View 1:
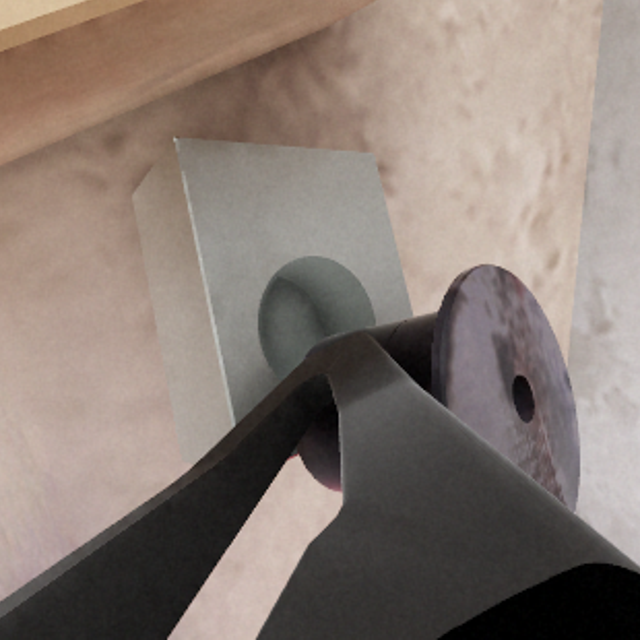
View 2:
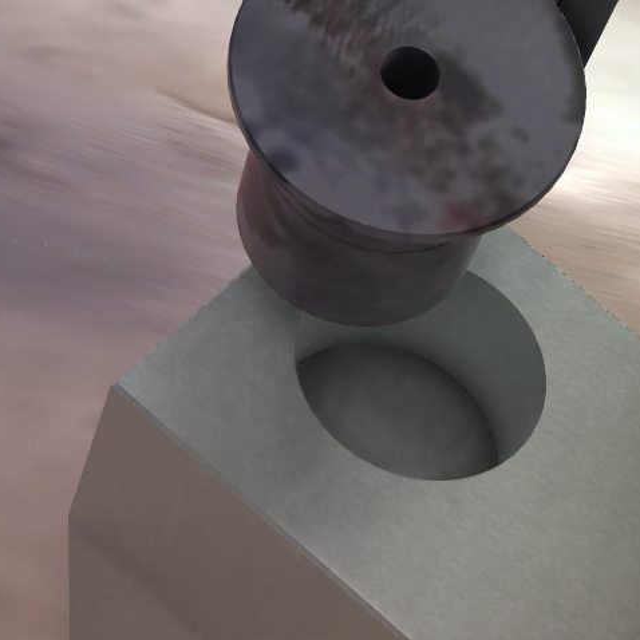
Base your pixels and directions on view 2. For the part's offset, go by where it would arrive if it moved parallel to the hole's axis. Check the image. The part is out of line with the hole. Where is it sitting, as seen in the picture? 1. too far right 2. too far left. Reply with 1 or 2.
2
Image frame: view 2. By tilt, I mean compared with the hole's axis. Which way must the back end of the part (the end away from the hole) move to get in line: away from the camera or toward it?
Away from the camera
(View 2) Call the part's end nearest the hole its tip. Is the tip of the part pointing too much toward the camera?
No
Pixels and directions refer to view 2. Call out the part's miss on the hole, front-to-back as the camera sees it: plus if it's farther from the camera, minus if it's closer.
+11.8 mm
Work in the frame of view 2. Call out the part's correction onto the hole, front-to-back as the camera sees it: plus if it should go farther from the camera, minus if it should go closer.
-11.8 mm
